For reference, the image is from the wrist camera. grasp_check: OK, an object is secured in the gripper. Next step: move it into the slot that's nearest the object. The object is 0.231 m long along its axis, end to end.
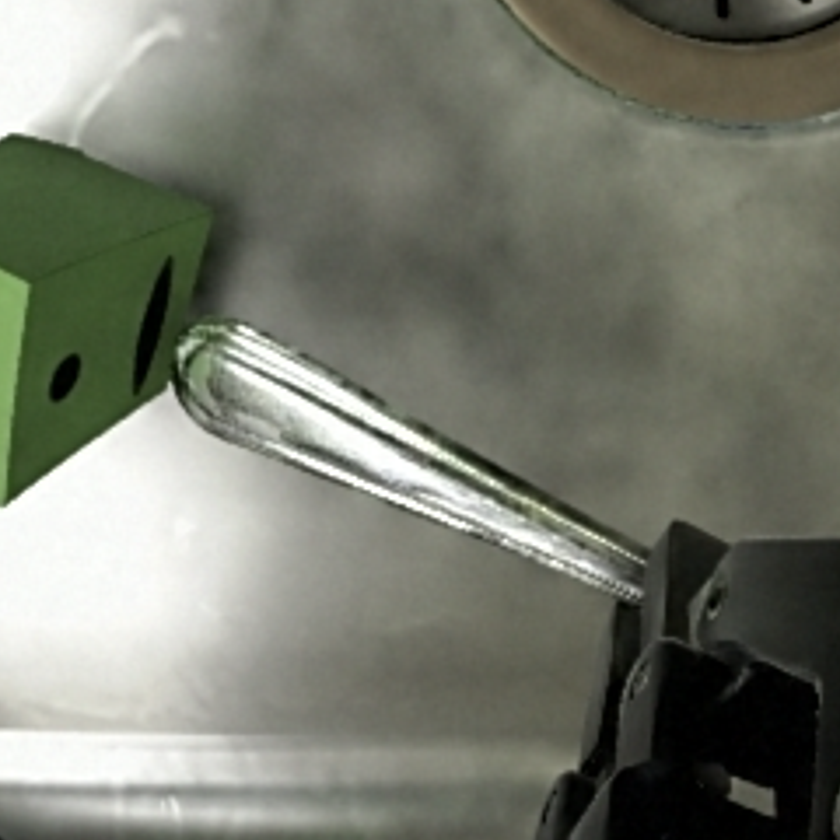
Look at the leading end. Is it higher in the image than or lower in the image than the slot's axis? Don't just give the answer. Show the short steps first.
Leading end at (173, 351), slot at (151, 328)
Gap along the axis ≈ 6.0 mm
Pushed straight in, it lands at (146, 338)
Its miss has a component of 11.4 px down in the image
Scale that way ≈ 5.79 px/mm
Offset = 11.4 / 5.79 = 2.0 mm
Answer: Lower
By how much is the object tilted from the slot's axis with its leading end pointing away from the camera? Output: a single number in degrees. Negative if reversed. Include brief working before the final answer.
If it were straight, the object would be seen about 67° from end-on
It's seen about 67° from end-on
Its rear end leans 67 - 67 = 0°
Answer: 0
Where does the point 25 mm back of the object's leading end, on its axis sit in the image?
(294, 411)
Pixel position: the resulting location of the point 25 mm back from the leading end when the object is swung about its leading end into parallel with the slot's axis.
(294, 410)
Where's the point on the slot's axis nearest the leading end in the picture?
(178, 341)
